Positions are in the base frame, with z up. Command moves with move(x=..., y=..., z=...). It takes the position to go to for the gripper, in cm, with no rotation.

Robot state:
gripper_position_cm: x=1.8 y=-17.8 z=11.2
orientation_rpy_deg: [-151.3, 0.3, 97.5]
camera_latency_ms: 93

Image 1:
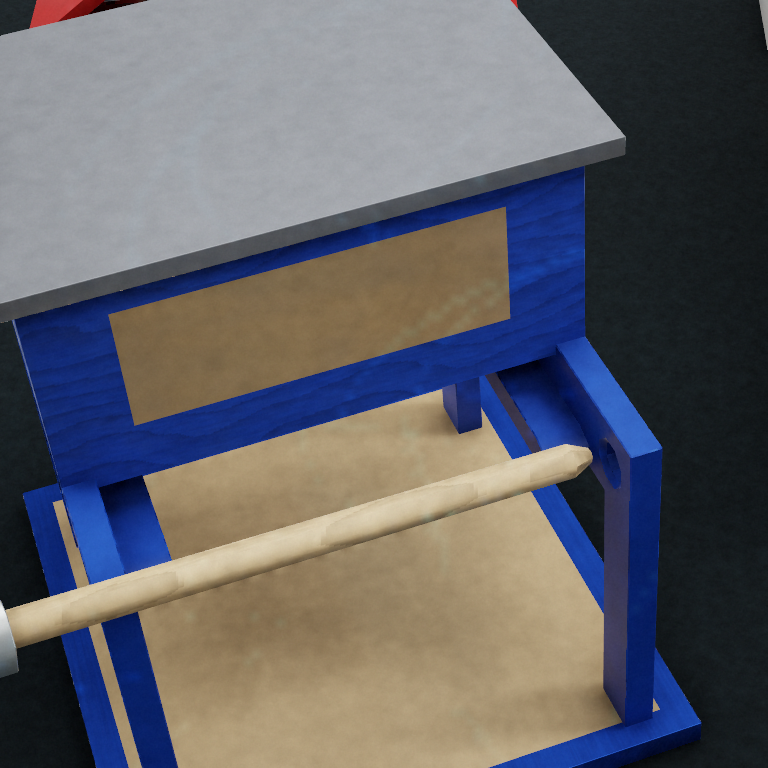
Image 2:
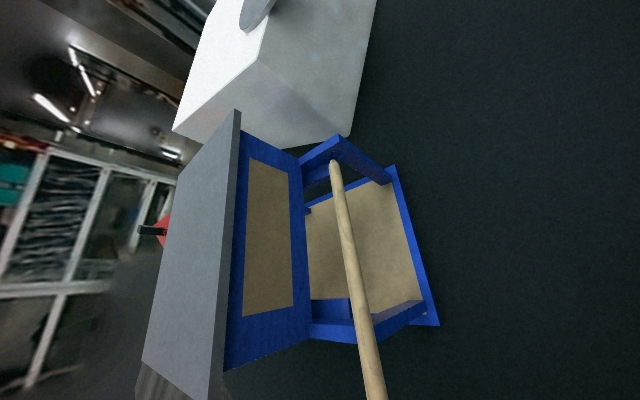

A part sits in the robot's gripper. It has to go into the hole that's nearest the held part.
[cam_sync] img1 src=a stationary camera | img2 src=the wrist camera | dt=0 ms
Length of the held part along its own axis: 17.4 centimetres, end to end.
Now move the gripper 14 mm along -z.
move(x=1.8, y=-17.8, z=9.8)
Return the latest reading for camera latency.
93 ms
